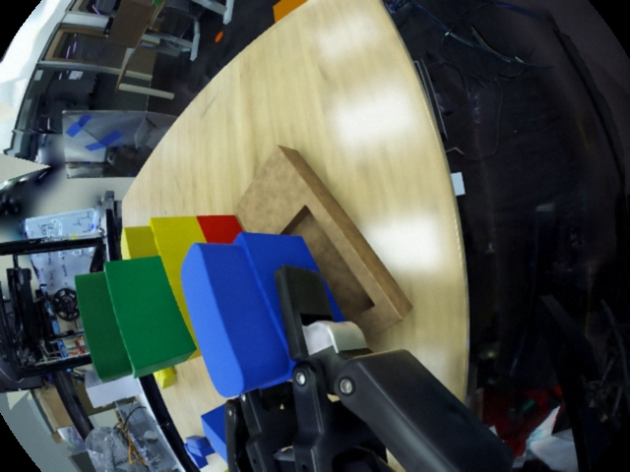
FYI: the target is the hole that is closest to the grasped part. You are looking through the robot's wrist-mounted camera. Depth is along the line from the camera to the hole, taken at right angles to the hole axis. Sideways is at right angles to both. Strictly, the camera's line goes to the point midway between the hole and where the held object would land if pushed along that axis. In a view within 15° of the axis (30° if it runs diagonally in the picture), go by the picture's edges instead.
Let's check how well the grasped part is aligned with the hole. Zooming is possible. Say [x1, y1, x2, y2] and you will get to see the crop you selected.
[90, 130, 410, 450]
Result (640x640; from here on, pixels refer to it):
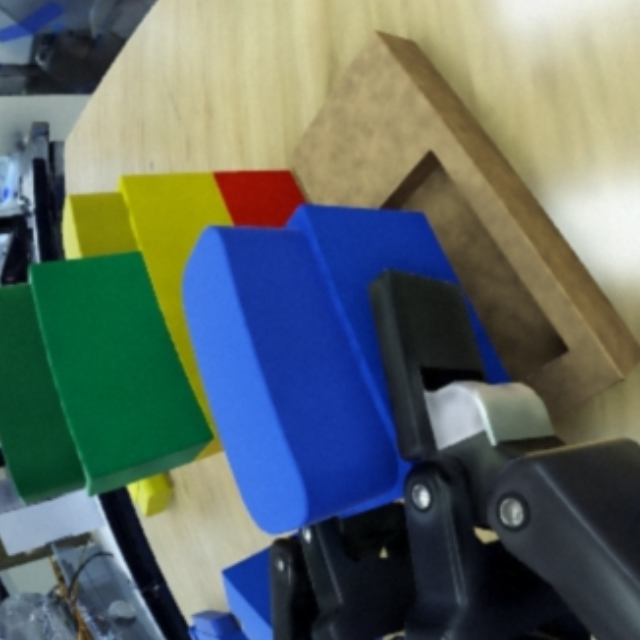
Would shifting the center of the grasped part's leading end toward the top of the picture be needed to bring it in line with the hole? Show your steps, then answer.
Leading end at (437, 343), hole at (456, 279)
Gap along the axis ≈ 9.6 mm
Pushed straight in, it lands at (458, 333)
Its miss has a component of 51.2 px toward the bottom of the picture
Scale that way ≈ 3.65 px/mm
Offset = 51.2 / 3.65 = 14.0 mm
=> yes
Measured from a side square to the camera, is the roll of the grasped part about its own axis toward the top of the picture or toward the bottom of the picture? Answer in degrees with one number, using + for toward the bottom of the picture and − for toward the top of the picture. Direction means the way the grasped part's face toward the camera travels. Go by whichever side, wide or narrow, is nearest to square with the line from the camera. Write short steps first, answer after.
Across its leading end, its midline runs from (390, 243) to (491, 452)
Square to the camera, that would run from (412, 228) to (463, 458)
So it's rolled about 18° toward the top of the picture
=> -18
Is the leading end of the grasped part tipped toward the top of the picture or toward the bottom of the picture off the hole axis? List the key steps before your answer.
Leading end at (437, 343)
50 mm back along its center line: (265, 375)
If it were straight, that would be at (277, 408)
The difference has a component of 35.4 px toward the top of the picture
At about 5.13 px/mm, that's 35.4 / 5.13 = 6.9 mm
Its back end leans asin(6.9 / 50) = 8° that way, so its leading end points toward the bottom of the picture
=> down
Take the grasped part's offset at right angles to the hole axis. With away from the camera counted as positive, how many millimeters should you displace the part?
-6.2 mm
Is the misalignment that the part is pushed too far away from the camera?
Yes
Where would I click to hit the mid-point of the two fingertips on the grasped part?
(370, 326)
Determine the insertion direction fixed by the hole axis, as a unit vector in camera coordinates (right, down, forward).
[0.59, -0.07, 0.80]
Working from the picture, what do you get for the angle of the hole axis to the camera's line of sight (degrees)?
38 deg
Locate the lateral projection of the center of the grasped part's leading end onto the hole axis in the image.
(434, 286)
